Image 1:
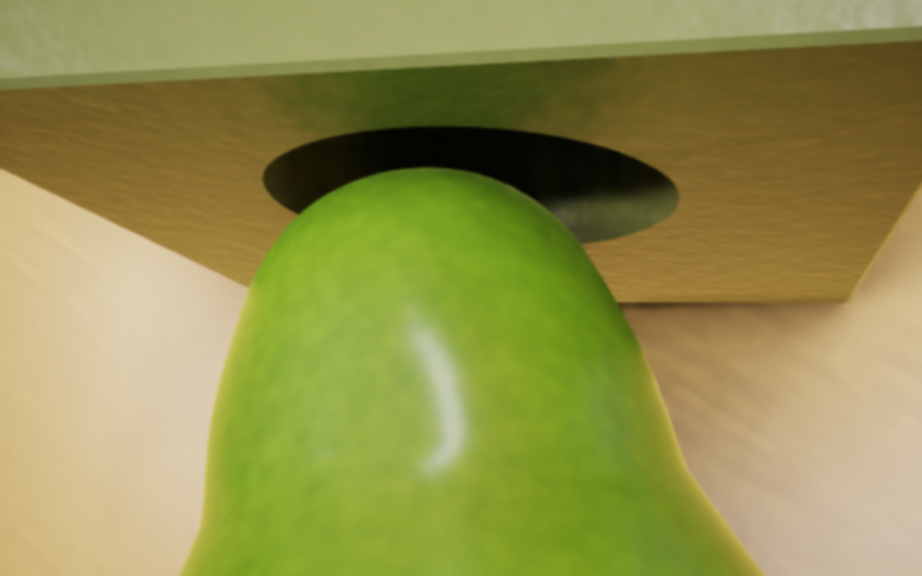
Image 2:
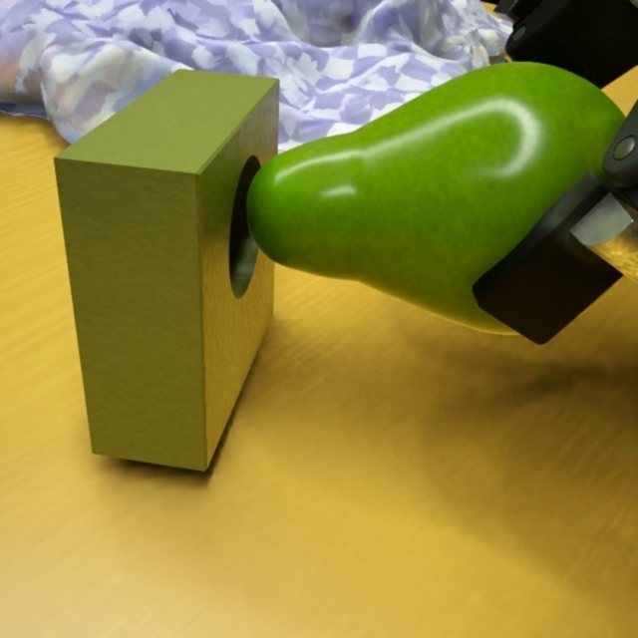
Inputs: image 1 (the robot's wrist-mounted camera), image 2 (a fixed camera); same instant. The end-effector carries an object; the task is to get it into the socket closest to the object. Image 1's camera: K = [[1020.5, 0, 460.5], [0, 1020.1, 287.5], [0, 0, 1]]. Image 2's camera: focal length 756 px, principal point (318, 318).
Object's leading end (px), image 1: (404, 191)
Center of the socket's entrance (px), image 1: (469, 200)
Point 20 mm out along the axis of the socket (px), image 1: (458, 418)
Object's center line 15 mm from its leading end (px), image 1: (426, 357)
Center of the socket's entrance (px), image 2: (247, 228)
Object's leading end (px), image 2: (247, 212)
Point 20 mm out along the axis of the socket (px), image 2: (322, 236)
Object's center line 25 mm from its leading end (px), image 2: (345, 208)
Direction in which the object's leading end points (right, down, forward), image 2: [-1.00, 0.04, -0.03]
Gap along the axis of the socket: 1.0 mm
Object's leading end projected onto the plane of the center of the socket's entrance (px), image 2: (243, 211)
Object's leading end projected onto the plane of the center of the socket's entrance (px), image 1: (405, 180)
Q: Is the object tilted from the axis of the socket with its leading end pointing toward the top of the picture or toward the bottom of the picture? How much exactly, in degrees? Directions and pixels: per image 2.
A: Down, 8.7°
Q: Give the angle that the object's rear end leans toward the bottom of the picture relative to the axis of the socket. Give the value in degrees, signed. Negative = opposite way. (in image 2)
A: -8.7
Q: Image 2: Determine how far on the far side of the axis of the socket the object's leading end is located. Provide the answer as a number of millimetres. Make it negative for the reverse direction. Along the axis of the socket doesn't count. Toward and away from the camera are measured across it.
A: -6.5
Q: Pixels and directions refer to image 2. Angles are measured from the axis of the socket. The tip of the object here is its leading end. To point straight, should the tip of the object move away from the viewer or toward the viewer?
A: away
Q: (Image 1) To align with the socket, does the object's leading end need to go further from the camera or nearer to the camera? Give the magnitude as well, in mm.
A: Further, 5.0 mm
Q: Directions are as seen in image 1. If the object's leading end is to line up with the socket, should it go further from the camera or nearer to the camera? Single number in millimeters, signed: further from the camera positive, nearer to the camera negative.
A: 5.0
